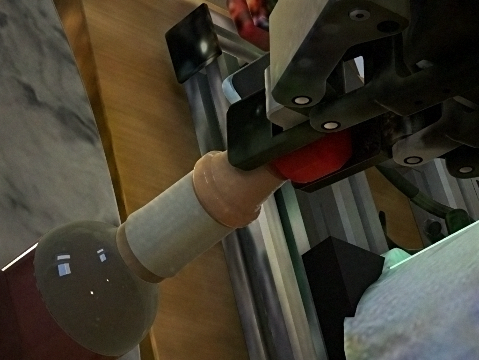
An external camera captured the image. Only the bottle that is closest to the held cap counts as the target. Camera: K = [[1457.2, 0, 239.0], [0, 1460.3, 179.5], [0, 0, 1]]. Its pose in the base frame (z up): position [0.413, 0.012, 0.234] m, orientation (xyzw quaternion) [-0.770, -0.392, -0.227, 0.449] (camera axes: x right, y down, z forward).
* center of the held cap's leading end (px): (292, 147)
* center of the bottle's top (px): (272, 156)
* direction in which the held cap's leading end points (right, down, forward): [-0.70, 0.32, 0.64]
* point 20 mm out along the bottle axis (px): (318, 122)
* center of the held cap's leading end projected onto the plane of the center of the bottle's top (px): (277, 157)
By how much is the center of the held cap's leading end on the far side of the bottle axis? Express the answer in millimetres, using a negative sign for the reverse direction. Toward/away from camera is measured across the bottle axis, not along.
2
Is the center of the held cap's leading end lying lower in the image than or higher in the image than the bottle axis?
lower
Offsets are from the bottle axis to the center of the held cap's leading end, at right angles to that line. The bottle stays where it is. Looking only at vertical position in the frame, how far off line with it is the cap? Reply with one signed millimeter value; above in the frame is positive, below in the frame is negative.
-1 mm
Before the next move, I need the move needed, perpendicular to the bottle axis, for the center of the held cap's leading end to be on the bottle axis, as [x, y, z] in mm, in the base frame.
[-1.3, -2.3, 0.0]
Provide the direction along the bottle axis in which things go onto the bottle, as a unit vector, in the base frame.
[0.00, 0.00, -1.00]
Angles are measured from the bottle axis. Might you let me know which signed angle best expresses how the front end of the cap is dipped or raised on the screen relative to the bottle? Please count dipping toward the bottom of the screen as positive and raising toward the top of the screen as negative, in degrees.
-8.7°
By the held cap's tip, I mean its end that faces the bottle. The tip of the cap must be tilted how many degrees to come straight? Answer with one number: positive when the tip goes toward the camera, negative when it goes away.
+10.8°
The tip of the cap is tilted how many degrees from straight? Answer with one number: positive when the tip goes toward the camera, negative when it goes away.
-10.8°
